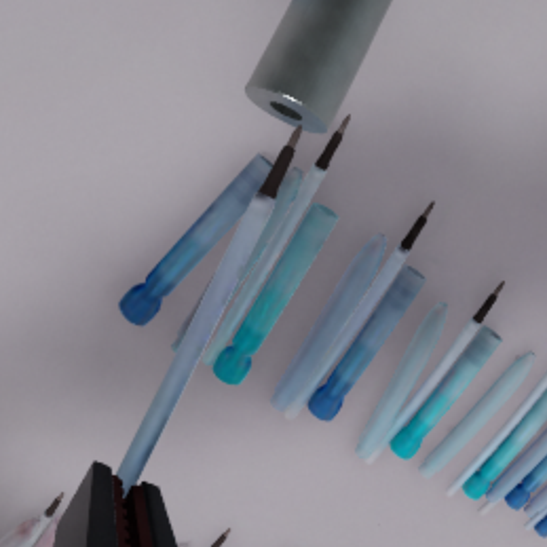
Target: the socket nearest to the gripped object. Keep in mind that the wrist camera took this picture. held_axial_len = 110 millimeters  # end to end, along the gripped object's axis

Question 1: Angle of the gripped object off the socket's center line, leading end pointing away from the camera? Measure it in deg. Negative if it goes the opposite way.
8
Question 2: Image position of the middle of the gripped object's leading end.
(301, 124)
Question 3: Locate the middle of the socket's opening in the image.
(285, 111)
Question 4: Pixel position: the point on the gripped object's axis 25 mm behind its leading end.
(258, 212)
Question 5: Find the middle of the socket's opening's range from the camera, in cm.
14.4 cm
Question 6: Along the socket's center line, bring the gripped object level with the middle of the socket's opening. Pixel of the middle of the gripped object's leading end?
(304, 119)
